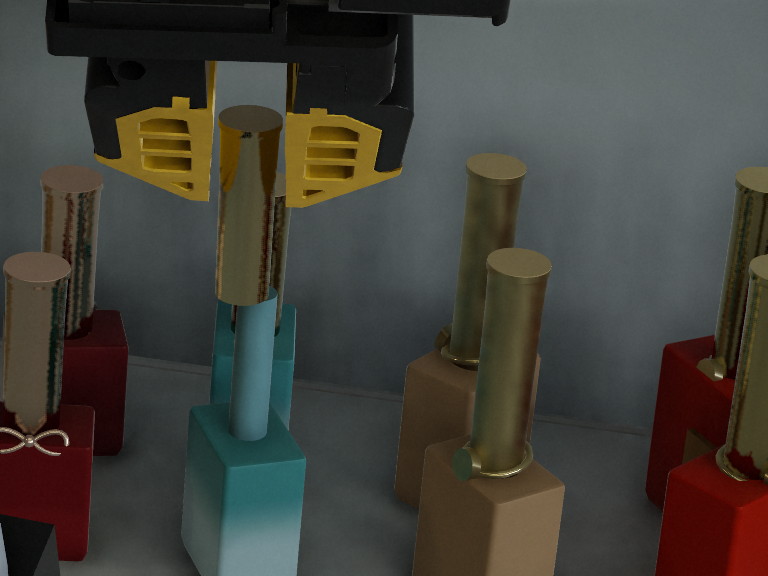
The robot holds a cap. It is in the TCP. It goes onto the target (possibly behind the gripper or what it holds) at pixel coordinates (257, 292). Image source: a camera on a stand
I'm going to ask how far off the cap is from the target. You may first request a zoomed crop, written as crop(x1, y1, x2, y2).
crop(120, 140, 350, 370)
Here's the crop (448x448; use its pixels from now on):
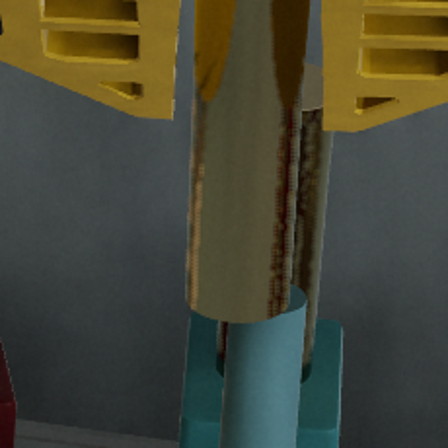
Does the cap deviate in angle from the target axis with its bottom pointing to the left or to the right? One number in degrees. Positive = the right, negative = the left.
1
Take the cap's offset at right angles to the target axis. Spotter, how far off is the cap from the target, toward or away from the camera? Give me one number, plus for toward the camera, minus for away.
+4.8 mm
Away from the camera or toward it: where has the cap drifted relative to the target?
Toward it
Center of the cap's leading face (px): (237, 298)
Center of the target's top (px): (268, 296)
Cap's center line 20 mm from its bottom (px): (245, 148)
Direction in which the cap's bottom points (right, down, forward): [-0.07, 0.89, 0.46]
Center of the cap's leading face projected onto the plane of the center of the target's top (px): (236, 312)
